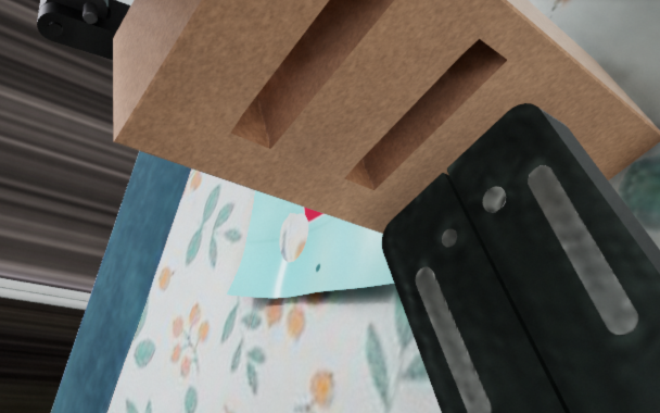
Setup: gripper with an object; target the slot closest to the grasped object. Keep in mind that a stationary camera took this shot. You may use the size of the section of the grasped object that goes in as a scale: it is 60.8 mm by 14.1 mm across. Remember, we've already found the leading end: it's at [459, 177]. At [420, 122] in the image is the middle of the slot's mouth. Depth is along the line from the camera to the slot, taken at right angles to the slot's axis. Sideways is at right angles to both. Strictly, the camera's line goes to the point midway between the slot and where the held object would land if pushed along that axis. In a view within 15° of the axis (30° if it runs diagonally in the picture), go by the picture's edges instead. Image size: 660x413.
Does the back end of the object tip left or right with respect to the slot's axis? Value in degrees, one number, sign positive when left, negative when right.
1

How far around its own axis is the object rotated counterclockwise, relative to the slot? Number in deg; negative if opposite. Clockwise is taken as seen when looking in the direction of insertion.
1
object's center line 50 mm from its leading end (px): [539, 327]
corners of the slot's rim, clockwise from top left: [478, 37], [507, 60], [374, 190], [343, 178]
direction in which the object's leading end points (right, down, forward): [-0.23, -0.75, 0.62]
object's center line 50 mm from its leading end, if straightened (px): [541, 326]
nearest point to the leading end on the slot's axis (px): [450, 179]
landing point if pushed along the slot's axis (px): [428, 120]
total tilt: 1 degree
